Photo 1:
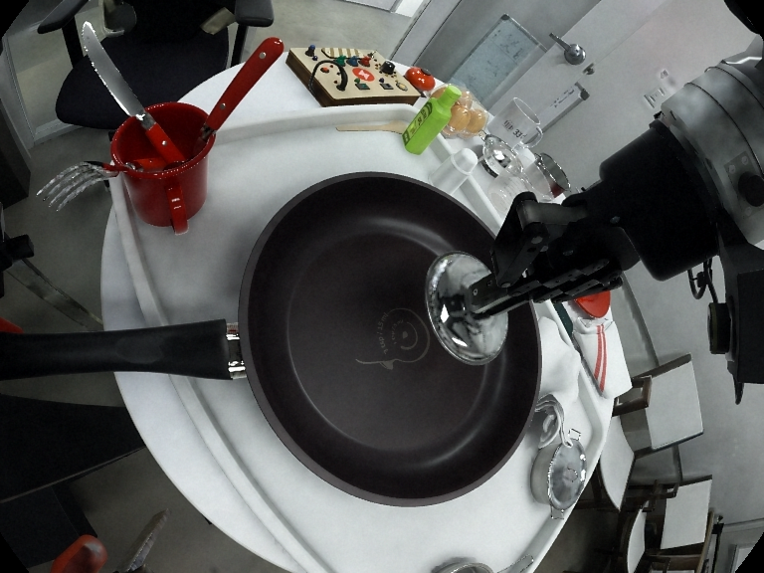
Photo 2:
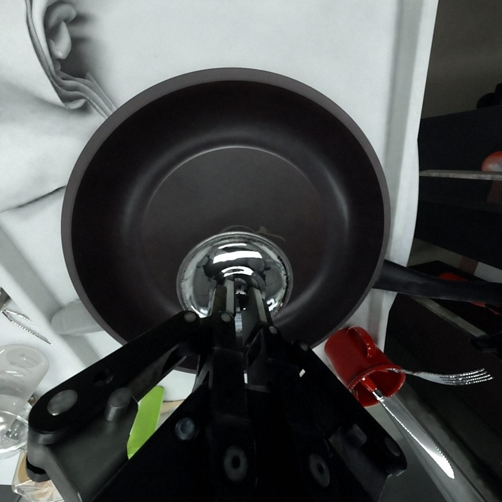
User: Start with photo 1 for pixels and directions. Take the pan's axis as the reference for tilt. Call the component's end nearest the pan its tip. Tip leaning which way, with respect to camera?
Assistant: Toward the camera.
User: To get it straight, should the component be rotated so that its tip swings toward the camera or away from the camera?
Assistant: Away from the camera
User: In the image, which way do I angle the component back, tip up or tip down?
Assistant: Tip down
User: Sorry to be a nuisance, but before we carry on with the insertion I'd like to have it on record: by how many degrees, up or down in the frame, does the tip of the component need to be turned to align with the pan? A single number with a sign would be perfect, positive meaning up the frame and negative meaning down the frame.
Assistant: -4°
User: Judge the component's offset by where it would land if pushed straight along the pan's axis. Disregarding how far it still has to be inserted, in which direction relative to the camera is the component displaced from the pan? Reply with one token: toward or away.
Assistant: away
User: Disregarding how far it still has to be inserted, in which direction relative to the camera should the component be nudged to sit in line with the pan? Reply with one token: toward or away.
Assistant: toward
